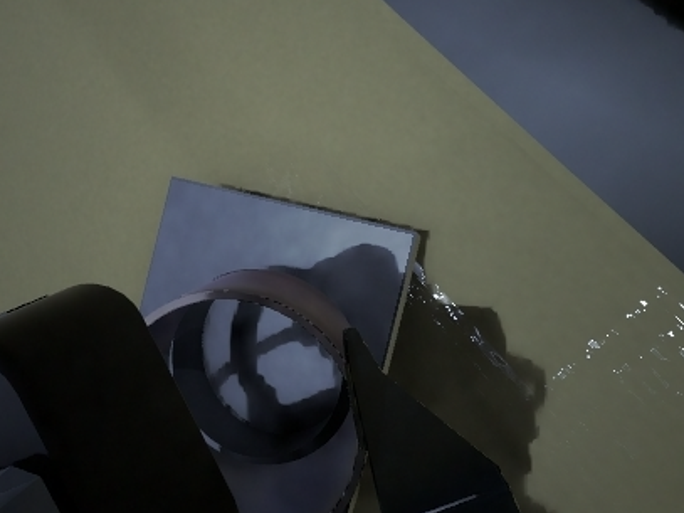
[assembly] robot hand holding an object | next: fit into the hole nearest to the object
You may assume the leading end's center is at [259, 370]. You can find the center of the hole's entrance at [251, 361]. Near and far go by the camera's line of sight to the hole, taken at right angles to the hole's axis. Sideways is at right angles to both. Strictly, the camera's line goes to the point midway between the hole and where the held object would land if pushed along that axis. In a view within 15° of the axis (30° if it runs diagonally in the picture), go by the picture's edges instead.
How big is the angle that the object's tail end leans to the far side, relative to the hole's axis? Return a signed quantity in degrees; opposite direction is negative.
-5

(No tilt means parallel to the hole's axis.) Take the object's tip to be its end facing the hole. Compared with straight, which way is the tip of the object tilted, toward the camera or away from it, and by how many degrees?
Away from the camera, 5°

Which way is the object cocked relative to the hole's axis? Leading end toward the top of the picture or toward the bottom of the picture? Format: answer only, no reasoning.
Up

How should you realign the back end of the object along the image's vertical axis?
Tilt it up

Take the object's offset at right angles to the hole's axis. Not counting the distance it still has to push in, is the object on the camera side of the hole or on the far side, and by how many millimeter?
On the camera side, 10 mm.

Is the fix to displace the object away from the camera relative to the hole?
Yes

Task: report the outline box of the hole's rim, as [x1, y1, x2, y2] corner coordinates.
[171, 269, 342, 457]

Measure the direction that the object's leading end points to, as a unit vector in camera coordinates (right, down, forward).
[0.15, -0.03, 0.99]

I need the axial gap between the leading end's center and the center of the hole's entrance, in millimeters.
18 mm

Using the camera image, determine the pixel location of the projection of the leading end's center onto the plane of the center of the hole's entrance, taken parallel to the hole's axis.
[275, 360]

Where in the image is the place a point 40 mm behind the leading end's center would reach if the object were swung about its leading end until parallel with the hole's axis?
[213, 400]
